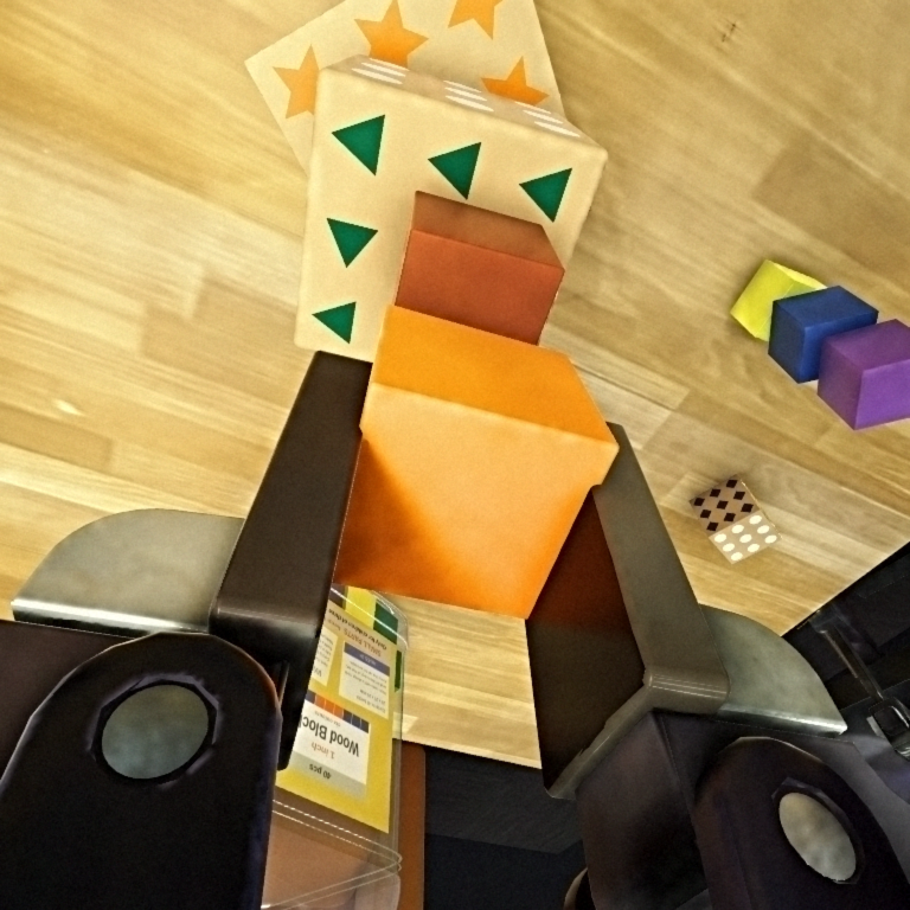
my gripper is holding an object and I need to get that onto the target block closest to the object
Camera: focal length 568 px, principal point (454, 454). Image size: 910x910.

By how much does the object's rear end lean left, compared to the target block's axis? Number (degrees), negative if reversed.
-1

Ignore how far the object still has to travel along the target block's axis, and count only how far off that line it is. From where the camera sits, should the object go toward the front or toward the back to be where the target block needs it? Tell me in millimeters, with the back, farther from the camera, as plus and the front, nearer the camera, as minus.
-4.0 mm

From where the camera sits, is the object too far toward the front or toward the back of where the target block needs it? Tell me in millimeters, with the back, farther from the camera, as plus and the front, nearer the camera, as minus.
+4.0 mm

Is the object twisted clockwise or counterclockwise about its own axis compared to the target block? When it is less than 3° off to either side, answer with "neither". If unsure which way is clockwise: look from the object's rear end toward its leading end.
neither

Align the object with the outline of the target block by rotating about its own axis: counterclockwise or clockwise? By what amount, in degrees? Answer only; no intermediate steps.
counterclockwise, 2°

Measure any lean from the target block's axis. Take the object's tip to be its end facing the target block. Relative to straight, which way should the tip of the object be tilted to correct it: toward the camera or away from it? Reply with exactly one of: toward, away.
toward

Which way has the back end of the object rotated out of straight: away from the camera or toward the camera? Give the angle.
Toward the camera, 6°

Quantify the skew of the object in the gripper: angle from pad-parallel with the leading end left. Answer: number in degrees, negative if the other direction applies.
0

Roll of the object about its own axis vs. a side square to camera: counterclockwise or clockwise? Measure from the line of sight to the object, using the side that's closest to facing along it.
clockwise

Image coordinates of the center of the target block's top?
(469, 320)

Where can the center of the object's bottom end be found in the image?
(453, 411)

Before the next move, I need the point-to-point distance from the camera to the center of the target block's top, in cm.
9.9 cm

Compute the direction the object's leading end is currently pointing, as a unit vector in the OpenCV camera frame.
[-0.04, -0.52, 0.85]

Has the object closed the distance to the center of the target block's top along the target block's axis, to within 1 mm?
no

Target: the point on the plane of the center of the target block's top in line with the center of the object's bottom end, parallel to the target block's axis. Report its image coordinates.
(450, 344)

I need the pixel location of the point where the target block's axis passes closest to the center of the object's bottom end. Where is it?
(476, 384)
